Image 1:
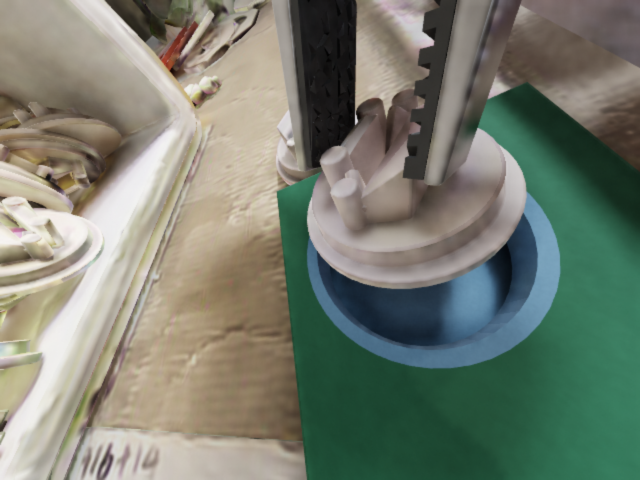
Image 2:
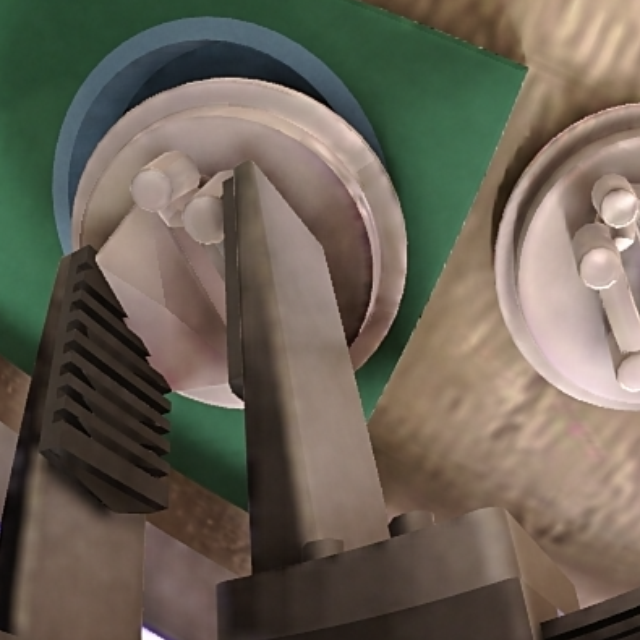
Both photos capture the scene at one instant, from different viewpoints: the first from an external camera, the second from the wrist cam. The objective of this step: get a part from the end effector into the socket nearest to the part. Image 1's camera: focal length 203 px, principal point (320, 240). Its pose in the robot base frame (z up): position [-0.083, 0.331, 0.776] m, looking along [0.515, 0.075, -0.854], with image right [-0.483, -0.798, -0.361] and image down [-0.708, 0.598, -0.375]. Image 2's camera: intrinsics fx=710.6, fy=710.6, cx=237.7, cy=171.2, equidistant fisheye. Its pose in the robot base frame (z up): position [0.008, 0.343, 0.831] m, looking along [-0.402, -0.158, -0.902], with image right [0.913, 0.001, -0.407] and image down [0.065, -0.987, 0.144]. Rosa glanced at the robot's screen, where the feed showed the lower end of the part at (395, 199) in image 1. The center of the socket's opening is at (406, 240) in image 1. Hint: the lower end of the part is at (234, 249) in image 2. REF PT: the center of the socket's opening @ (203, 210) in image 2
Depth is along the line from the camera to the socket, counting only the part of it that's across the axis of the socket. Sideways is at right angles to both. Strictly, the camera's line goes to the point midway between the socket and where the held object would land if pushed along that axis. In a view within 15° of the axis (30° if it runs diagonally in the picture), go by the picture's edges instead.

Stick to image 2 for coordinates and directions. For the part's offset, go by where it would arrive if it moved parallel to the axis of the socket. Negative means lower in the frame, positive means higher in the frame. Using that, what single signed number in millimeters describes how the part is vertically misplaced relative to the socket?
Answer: -10 mm
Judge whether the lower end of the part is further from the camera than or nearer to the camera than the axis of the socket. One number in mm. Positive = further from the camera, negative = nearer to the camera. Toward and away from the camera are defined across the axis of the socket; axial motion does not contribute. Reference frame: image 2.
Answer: -8
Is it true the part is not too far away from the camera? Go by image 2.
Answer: Yes
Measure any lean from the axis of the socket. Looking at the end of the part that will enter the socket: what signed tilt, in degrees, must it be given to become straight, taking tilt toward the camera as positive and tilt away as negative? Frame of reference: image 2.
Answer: 8°
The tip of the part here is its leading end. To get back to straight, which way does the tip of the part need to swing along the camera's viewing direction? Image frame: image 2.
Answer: Toward the camera
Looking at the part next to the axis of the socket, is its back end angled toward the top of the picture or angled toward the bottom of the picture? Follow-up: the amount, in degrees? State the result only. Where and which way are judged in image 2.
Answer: down, 7°
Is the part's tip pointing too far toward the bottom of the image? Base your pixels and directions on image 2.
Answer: No
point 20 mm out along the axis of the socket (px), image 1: (406, 215)
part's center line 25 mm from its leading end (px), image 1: (383, 138)
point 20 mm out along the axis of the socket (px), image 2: (156, 231)
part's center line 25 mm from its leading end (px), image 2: (197, 294)
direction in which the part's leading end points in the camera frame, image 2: [0.24, -0.20, 0.95]
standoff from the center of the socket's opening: 10 mm
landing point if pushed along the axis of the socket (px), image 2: (253, 238)
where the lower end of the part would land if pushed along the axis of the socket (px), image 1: (396, 212)
